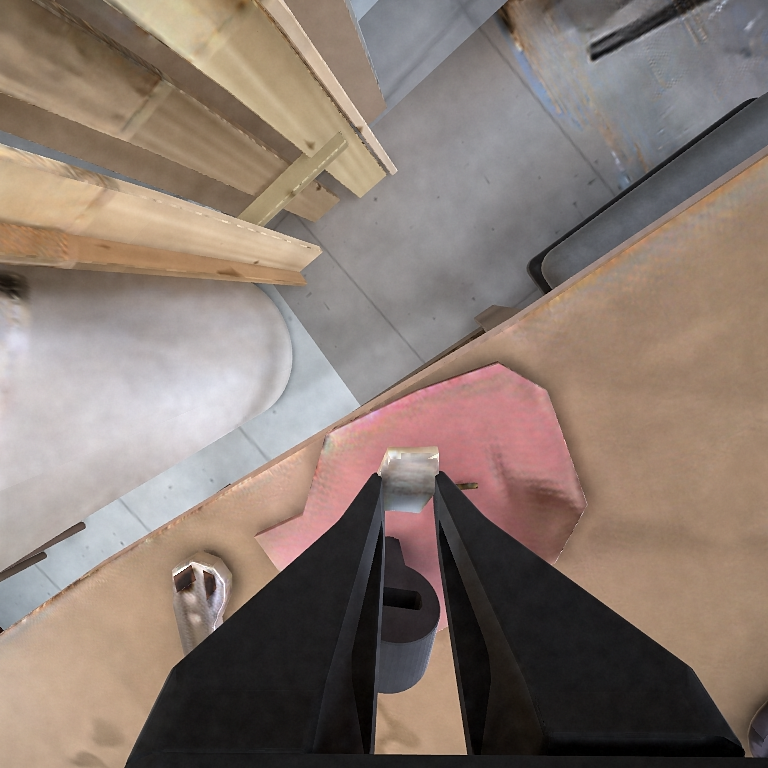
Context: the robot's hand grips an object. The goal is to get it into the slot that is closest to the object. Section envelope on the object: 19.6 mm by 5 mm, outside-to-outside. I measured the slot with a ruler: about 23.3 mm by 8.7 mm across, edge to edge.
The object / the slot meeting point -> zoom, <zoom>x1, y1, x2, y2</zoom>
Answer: <zoom>210, 430, 530, 750</zoom>
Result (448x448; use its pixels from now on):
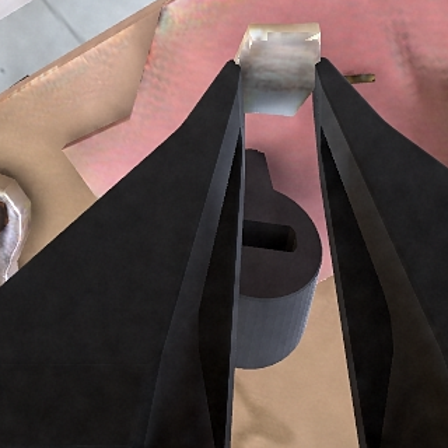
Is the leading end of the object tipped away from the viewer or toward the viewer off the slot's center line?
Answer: Away
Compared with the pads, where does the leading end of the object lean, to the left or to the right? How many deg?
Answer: Left, 11°
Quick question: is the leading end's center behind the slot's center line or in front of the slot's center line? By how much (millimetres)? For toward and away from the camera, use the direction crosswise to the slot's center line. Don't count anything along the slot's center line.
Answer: In front, 9 mm
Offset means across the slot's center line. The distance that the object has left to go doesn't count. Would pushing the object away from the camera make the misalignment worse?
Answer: No
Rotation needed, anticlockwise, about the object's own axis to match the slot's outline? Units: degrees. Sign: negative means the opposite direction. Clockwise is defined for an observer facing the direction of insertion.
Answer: -4
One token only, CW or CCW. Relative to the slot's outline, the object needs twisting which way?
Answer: CW
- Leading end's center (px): (267,108)
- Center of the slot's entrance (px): (254,233)
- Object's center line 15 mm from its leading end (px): (278,64)
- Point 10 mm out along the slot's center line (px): (261,203)
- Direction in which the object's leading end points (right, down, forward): [-0.13, 0.83, 0.55]
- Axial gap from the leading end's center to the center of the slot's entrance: 44 mm
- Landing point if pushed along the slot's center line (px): (238,257)
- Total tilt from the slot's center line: 18°
